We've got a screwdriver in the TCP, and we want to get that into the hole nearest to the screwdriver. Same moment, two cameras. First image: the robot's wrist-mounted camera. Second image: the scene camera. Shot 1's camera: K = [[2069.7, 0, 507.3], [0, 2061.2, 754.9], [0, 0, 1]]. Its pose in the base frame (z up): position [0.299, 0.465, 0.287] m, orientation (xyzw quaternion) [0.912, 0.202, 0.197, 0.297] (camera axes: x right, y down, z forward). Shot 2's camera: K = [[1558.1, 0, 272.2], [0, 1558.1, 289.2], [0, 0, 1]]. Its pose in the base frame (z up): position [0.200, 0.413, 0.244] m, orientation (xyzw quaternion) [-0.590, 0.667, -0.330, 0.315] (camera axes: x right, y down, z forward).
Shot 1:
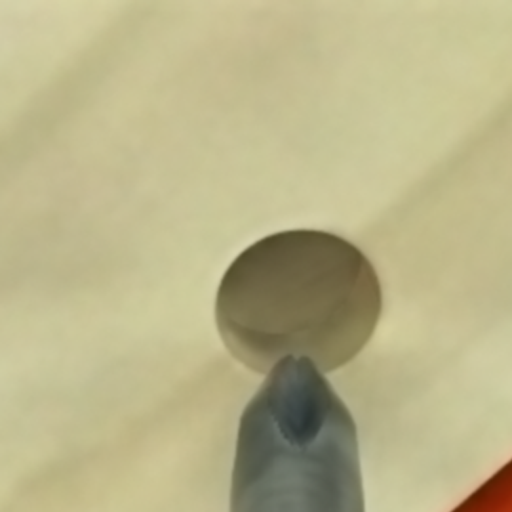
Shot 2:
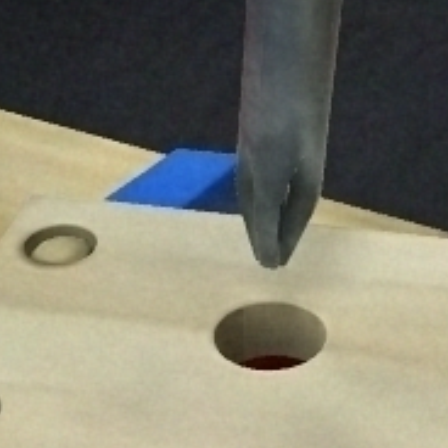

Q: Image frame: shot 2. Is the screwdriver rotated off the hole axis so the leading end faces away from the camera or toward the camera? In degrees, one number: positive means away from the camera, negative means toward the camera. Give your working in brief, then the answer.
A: If it were straight, the screwdriver would be seen about 55° from end-on
It's seen about 48° from end-on
Its rear end leans 55 - 48 = 7° toward the camera, so its leading end points away from the camera
=> 7

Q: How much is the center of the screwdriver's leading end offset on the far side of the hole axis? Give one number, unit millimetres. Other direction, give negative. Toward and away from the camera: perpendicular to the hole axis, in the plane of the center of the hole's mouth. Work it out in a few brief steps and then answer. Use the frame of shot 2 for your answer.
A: Shot 2: leading end at (271, 259), hole at (270, 334)
Shot 1: leading end at (296, 374), hole at (298, 308)
Let g be the gap along the axis, d the offset away from shot 2's camera, and s the offset to the right in shot 2
s ≈ 0.6 mm
In shot 2 it looks 9.2 mm out along the axis: 0.79 g + 0.61 d = 9.2
In shot 1 it looks -2.1 mm across the axis (right is positive): 0.66 d - 0.75 s = -2.1
Solving: g = 13.6 mm, d = -2.5 mm
=> -2.5

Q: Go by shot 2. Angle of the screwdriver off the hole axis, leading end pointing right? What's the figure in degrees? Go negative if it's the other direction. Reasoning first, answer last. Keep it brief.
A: Leading end at (271, 259)
30 mm back along its center line: (289, 60)
If it were straight, that would be at (263, 42)
The difference has a component of 24.6 px right
At about 8.89 px/mm, that's 24.6 / 8.89 = 2.8 mm
Its rear end leans asin(2.8 / 30) = 5° that way, so its leading end points left
=> -5

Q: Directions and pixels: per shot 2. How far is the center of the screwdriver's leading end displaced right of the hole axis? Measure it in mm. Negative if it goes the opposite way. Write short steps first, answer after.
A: Leading end at (271, 259), hole at (270, 334)
Gap along the axis ≈ 13.6 mm
Pushed straight in, it lands at (275, 345)
Its miss has a component of 4.2 px right
Scale that way ≈ 7.67 px/mm
Offset = 4.2 / 7.67 = 0.5 mm
=> 0.5
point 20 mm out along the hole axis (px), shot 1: (338, 419)
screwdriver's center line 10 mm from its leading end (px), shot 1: (296, 436)
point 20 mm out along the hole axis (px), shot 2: (265, 205)
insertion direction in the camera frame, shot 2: [0.03, 0.81, 0.58]
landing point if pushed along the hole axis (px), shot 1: (271, 300)
